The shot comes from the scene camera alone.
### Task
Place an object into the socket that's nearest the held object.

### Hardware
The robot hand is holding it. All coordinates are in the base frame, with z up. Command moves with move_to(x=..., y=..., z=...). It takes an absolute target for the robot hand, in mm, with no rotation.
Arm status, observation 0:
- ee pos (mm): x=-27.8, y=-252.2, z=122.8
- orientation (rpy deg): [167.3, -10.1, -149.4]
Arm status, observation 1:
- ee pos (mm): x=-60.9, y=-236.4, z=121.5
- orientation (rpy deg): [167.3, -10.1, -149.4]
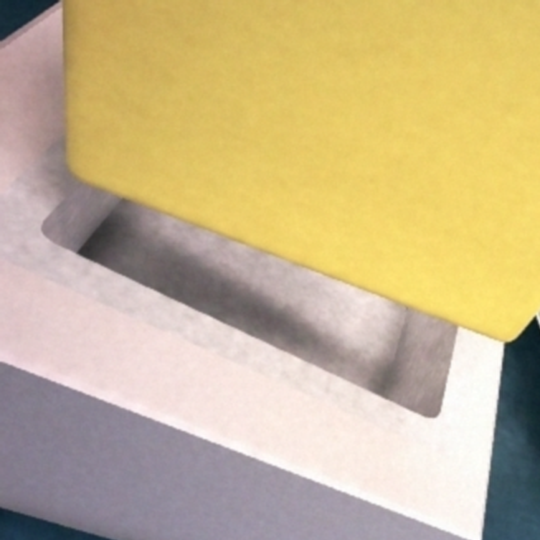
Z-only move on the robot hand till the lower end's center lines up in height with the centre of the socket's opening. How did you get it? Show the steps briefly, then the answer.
Now at x=-60.9, y=-236.4, z=121.5
Move by x=0.0, y=0.0, z=-21.7
x: -60.9 + 0.0 = -60.9
y: -236.4 + 0.0 = -236.4
z: 121.5 - 21.7 = 99.8
Answer: move_to(x=-60.9, y=-236.4, z=99.8)

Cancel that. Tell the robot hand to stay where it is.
move_to(x=-60.9, y=-236.4, z=121.5)
